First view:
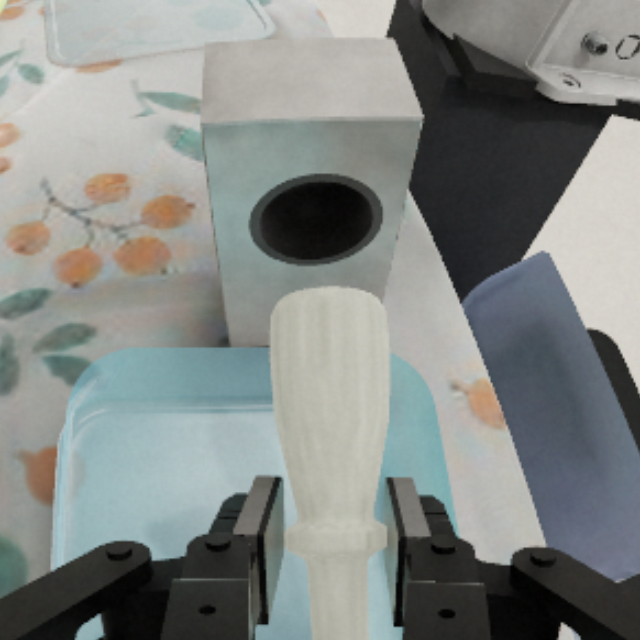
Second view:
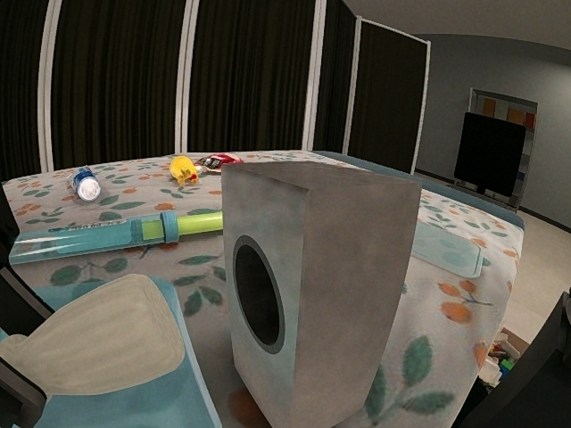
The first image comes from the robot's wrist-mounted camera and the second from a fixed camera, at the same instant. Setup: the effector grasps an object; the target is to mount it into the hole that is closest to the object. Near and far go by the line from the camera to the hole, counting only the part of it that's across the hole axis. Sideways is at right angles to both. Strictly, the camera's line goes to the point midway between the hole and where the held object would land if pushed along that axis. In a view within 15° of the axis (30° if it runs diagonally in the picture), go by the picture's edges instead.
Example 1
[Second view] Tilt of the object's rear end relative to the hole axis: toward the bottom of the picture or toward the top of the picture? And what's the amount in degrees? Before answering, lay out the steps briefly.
Leading end at (164, 316)
50 mm back along its center line: (44, 364)
If it were straight, that would be at (16, 335)
The difference has a component of 33.2 px toward the bottom of the picture
At about 3.2 px/mm, that's 33.2 / 3.2 = 10.4 mm
Its rear end leans asin(10.4 / 50) = 12° that way, so its leading end points toward the top of the picture
So: Down, 12°
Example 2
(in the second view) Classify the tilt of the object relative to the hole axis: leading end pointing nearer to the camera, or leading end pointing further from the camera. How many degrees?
Nearer, 14°
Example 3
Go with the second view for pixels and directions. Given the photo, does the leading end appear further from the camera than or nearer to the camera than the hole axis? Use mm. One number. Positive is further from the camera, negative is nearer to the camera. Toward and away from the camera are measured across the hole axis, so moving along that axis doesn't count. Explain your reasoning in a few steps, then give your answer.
The second view: leading end at (164, 316), hole at (253, 296)
The first view: leading end at (328, 302), hole at (316, 223)
Let g be the gap along the axis, d the offset away from the second view's camera, and s the offset downward in the second view
s ≈ 0.3 mm
In the second view it looks 27.0 mm out along the axis: 0.94 g + 0.33 d = 27.0
In the first view it looks 0.0 mm across the axis (right is positive): -0.88 d + 0.47 s = 0.0
Solving: g = 28.7 mm, d = 0.2 mm
So: 0.2
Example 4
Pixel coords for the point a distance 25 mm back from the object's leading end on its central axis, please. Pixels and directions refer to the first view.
(331, 395)
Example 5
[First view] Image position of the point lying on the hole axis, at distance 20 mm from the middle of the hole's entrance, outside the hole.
(324, 276)
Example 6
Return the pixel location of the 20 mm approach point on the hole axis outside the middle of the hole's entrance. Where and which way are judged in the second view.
(192, 310)
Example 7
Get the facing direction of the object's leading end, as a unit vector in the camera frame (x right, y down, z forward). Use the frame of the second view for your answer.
[0.86, -0.38, 0.33]
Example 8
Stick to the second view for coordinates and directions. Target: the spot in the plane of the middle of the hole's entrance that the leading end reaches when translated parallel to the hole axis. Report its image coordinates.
(253, 296)
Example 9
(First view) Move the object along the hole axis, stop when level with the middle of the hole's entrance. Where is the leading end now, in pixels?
(316, 223)
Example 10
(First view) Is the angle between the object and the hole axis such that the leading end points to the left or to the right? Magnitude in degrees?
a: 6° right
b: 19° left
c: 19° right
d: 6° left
a
